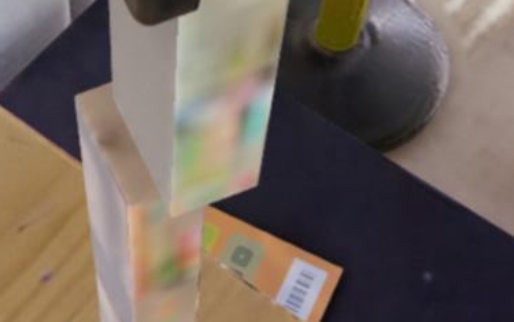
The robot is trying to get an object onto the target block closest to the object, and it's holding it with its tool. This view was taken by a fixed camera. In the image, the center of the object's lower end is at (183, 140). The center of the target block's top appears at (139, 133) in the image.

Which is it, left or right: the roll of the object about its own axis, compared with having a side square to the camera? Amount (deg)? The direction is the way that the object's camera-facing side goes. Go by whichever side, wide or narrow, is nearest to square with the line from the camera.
right, 27 deg
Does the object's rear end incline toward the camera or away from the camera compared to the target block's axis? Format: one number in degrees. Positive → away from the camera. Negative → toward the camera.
1
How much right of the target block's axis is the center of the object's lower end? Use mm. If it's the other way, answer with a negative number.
7
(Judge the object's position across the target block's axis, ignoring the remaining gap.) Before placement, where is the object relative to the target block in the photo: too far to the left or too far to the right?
It's too far to the right.
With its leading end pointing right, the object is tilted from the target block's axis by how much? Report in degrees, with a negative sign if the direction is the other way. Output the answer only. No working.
0
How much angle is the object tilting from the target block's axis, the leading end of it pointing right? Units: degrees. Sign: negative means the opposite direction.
0
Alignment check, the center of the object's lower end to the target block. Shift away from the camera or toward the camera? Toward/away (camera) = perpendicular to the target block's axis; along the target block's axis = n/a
away
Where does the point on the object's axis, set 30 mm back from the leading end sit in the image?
(189, 25)
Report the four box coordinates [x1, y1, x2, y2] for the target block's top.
[72, 65, 210, 209]
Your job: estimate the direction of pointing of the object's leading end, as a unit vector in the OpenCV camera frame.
[0.02, 0.60, 0.80]
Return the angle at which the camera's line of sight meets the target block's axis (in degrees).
31 deg
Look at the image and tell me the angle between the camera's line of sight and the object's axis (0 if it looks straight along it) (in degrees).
32 deg
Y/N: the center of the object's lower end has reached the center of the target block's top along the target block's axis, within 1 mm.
no
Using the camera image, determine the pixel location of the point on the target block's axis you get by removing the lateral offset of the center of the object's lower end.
(138, 102)
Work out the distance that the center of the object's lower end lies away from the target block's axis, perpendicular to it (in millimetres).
10 mm
